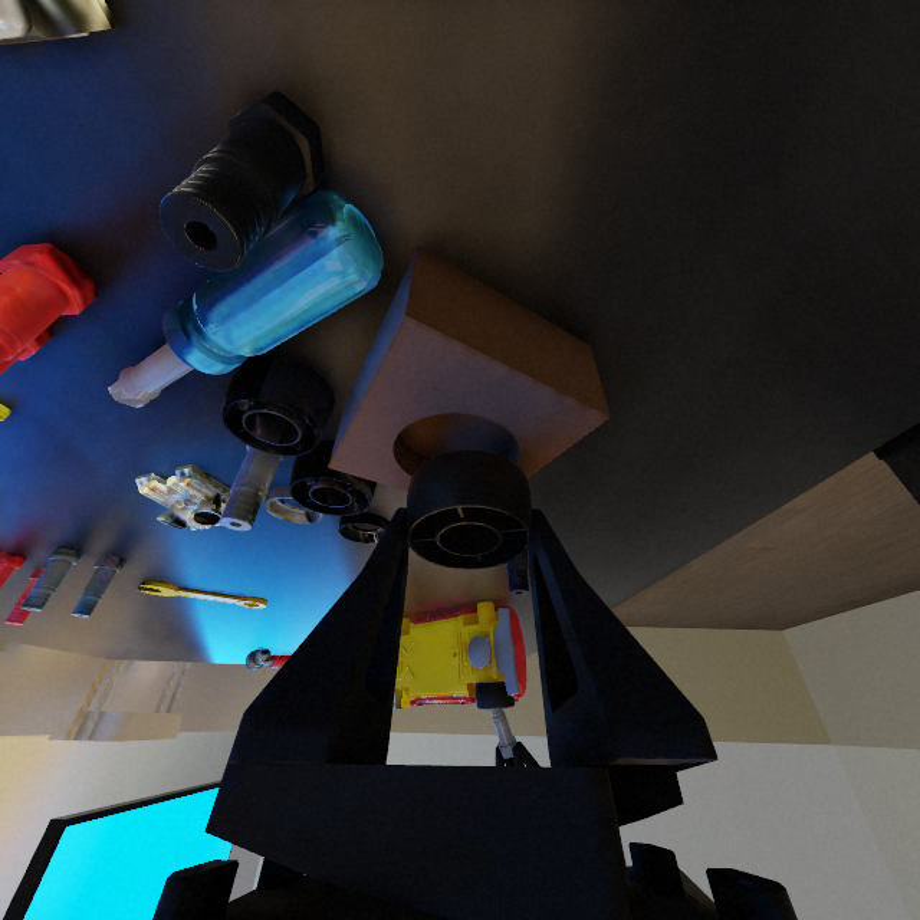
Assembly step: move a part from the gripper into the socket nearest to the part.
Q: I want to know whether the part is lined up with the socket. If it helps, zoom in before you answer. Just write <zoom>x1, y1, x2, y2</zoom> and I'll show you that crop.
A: <zoom>310, 370, 550, 610</zoom>
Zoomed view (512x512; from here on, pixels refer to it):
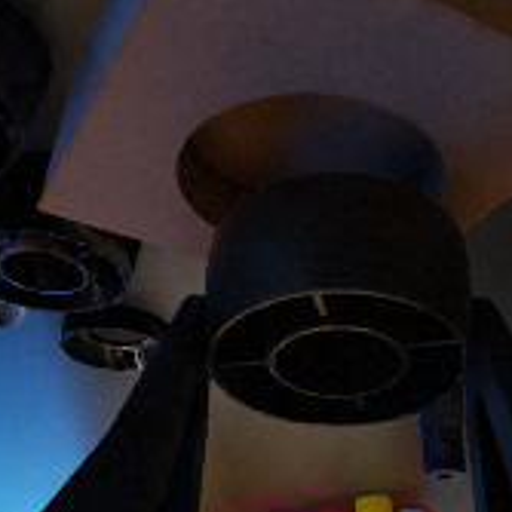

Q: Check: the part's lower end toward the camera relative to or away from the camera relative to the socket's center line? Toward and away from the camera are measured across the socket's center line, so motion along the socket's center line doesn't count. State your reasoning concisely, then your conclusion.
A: Leading end at (337, 257), socket at (310, 184)
Gap along the axis ≈ 9.9 mm
Pushed straight in, it lands at (337, 212)
Its miss has a component of 27.5 px away from the camera
Scale that way ≈ 3.06 px/mm
Offset = 27.5 / 3.06 = 9.0 mm
Answer: away

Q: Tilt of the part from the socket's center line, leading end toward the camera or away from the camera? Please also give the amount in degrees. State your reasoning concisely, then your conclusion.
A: If it were straight, the part would be seen about 59° from end-on
It's seen about 52° from end-on
Its rear end leans 59 - 52 = 7° toward the camera, so its leading end points away from the camera
Answer: away, 7°

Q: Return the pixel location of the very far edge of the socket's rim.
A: (310, 254)

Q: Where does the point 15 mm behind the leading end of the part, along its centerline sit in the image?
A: (338, 325)

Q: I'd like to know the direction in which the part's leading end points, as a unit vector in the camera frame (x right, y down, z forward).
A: [0.01, -0.74, 0.68]

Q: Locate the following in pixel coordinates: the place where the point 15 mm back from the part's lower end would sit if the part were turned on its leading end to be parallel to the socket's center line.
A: (336, 331)
